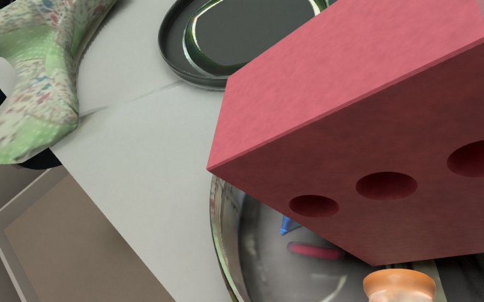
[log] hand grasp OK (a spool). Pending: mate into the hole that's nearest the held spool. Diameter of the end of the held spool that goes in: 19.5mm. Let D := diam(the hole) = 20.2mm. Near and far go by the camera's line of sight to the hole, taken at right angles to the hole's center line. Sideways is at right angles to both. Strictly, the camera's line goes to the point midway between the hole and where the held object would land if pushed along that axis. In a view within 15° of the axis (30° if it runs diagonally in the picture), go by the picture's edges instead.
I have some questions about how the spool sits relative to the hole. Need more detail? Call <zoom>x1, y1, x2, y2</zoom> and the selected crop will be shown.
<zoom>284, 102, 484, 302</zoom>
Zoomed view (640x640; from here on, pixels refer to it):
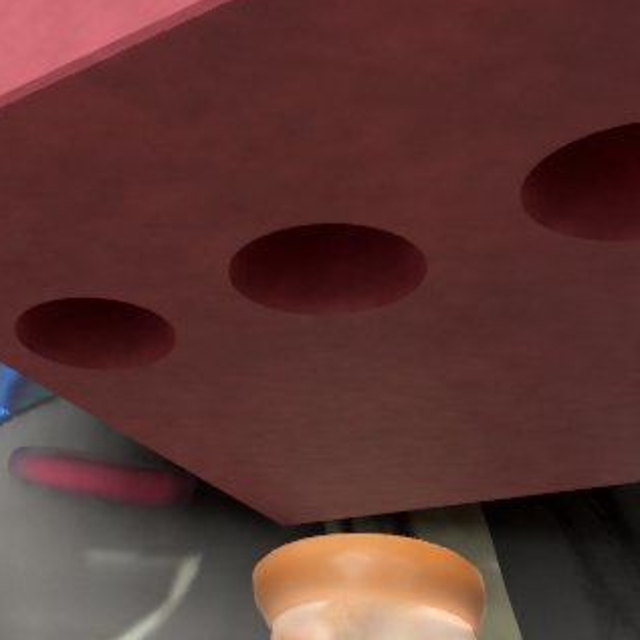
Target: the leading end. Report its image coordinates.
(363, 574)
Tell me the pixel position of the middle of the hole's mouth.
(325, 272)
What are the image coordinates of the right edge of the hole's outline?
(427, 268)
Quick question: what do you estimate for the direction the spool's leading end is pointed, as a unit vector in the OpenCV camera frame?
[0.15, -0.76, 0.64]
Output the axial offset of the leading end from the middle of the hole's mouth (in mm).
32.9
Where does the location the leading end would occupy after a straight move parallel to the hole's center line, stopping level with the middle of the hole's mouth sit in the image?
(336, 265)
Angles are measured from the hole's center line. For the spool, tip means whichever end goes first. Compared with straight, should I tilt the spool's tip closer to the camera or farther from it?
Closer to the camera.
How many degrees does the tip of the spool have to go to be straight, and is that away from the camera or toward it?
6°, toward the camera
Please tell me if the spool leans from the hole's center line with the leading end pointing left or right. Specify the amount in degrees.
2° left
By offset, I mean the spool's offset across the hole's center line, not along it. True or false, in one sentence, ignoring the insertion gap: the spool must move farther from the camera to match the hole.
True, it must move farther from the camera.
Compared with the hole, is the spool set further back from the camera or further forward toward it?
Further forward
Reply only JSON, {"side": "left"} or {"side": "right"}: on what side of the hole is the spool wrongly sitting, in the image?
{"side": "right"}
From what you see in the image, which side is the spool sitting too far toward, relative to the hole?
The right
